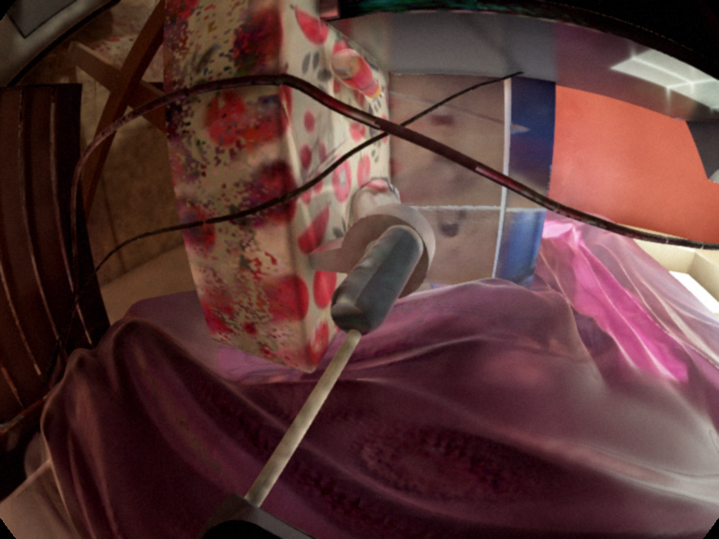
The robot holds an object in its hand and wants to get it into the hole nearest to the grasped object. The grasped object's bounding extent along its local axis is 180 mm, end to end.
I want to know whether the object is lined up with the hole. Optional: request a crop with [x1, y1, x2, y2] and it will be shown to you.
[310, 150, 490, 330]
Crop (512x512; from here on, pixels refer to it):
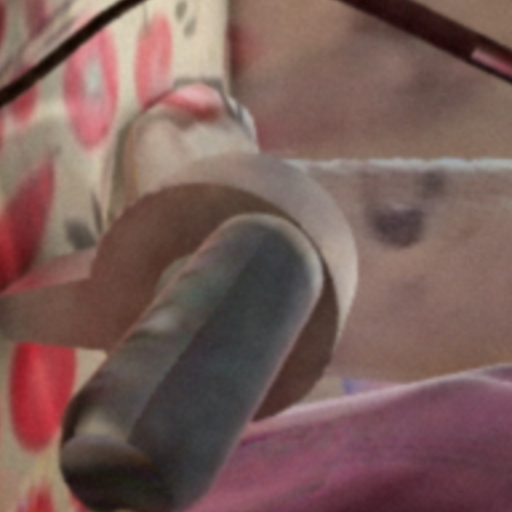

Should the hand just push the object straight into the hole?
No. Tilt the object's rear end 5° right and 11° up in the image, pivoting on its leading end. Move the object 12.7 mm left and 13.8 mm down in the image. Then push it straight in.
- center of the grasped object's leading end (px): (271, 257)
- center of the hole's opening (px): (209, 309)
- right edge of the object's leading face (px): (321, 265)
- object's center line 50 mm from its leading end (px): (162, 427)
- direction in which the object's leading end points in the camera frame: [0.41, -0.54, 0.73]
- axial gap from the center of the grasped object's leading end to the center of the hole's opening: 5.0 mm
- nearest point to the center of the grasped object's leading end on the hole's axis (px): (202, 318)
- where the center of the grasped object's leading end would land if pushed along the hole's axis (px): (276, 249)
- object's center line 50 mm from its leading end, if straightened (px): (194, 371)
